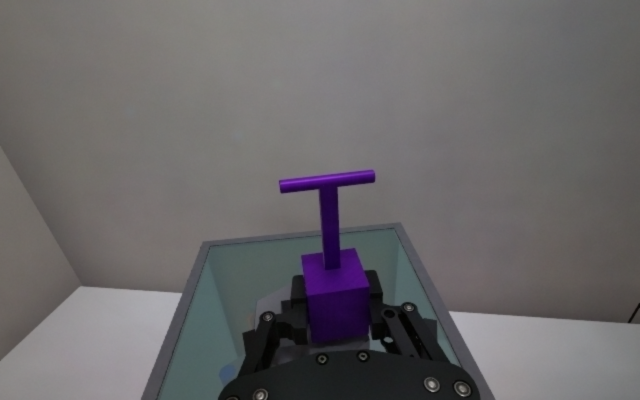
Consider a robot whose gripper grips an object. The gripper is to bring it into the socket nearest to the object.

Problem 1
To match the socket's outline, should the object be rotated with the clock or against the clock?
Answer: with

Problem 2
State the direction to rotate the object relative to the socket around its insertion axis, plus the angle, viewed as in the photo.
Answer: clockwise, 2°

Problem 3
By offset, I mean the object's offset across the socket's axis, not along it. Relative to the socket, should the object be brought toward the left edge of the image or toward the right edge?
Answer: It should be brought toward the left edge.

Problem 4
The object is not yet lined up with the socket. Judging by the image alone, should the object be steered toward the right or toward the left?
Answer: Toward the left

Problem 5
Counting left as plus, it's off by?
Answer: -15.3 mm

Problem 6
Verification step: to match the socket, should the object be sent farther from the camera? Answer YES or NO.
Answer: YES

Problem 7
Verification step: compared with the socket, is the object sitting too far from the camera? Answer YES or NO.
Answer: NO

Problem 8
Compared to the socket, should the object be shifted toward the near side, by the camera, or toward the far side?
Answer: Toward the far side, 4.0 mm.

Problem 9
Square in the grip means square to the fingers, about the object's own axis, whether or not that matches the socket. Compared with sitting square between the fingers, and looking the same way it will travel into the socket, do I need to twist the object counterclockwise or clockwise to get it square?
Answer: clockwise

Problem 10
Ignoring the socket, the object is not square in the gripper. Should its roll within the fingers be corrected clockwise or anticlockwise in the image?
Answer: Clockwise
